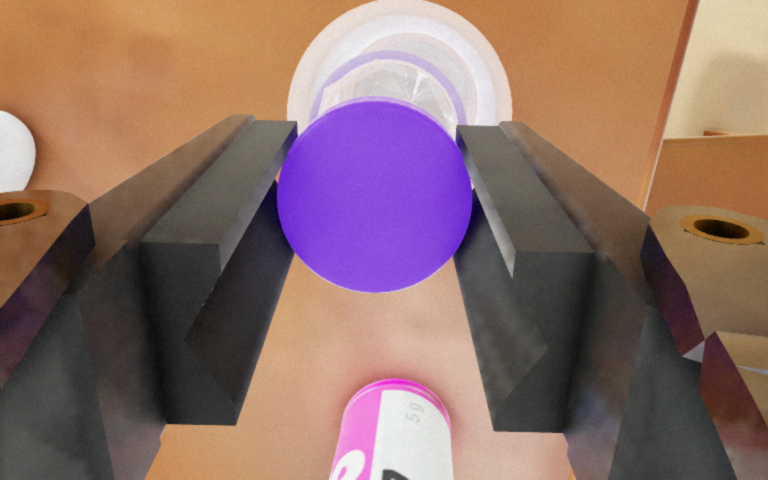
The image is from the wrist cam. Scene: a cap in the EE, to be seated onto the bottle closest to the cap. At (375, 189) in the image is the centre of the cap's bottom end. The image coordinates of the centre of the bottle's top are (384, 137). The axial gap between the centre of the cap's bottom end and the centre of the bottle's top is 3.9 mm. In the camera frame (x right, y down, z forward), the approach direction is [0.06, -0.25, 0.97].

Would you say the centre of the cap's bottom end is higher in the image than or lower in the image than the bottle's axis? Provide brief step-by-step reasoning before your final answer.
Leading end at (375, 189), bottle at (384, 137)
Gap along the axis ≈ 3.9 mm
Pushed straight on, it lands at (377, 186)
Its miss has a component of 48.7 px down in the image
Scale that way ≈ 5.45 px/mm
Offset = 48.7 / 5.45 = 8.9 mm
Final answer: Lower
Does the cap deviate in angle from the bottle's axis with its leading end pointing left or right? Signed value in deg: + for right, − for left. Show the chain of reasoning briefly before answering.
Leading end at (375, 189)
10 mm back along its center line: (374, 200)
If it were straight, that would be at (370, 200)
The difference has a component of 3.8 px right
At about 6.12 px/mm, that's 3.8 / 6.12 = 0.6 mm
Its back end leans asin(0.6 / 10) = 3° that way, so its leading end points left
Final answer: -3
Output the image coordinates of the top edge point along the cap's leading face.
(375, 95)
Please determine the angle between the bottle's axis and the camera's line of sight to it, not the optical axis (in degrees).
6°
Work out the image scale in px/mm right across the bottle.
5.5
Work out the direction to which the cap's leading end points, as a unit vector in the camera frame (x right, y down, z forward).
[0.00, -0.26, 0.97]
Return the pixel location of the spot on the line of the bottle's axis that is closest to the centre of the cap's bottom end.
(382, 139)
